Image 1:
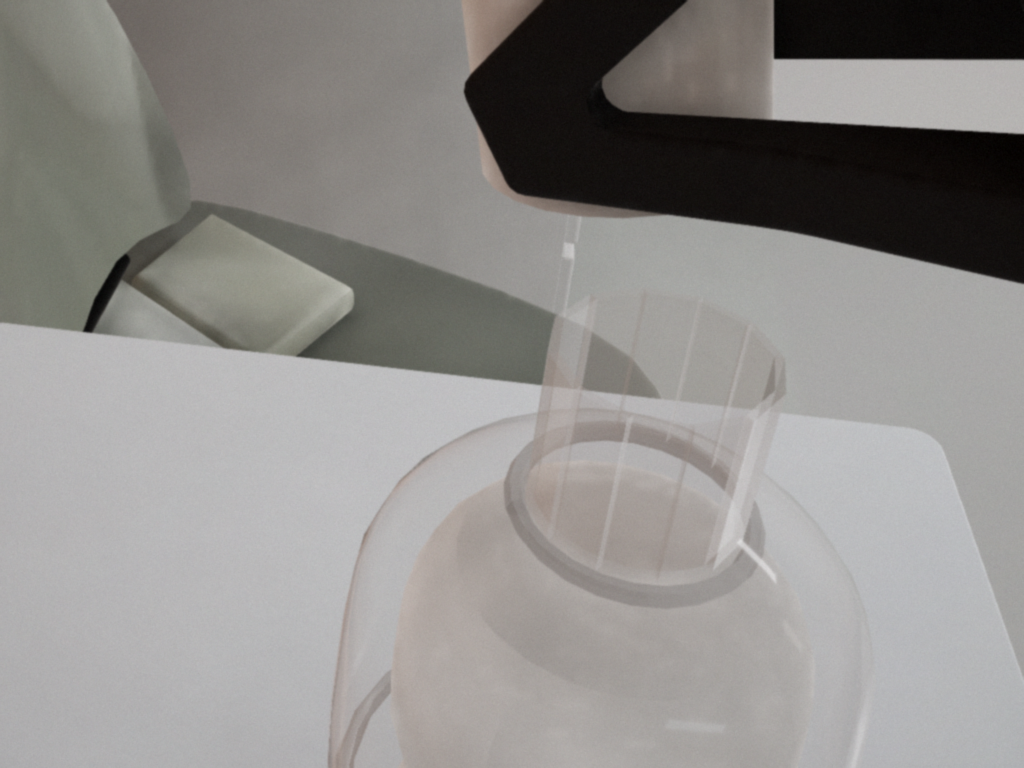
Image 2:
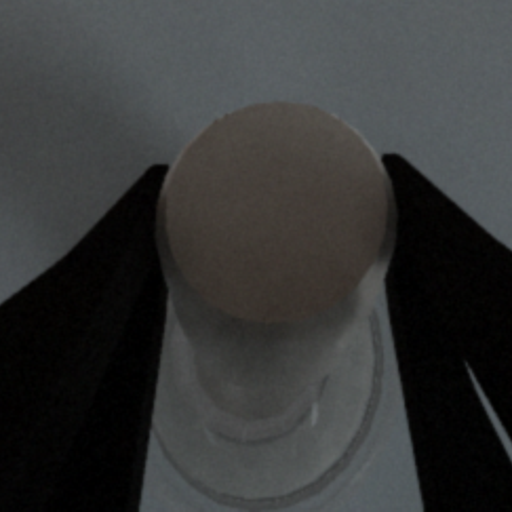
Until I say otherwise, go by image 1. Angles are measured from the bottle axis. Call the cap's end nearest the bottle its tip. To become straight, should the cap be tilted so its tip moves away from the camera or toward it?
It should be tilted so its tip moves away from the camera.
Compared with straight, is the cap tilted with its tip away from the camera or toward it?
It's tilted with its tip toward the camera.
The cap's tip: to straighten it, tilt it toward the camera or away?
Away, by 2°.
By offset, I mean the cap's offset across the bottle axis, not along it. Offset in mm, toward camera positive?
-6.8 mm
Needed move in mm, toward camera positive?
6.8 mm
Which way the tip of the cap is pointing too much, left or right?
It points too much to the right.
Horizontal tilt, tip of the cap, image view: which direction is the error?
Right
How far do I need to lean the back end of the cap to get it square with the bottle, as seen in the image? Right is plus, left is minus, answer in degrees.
12°
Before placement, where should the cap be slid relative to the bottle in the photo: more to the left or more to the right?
It should be slid more to the right.
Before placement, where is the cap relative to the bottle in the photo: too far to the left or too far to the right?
It's too far to the left.
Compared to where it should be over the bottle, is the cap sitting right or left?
left
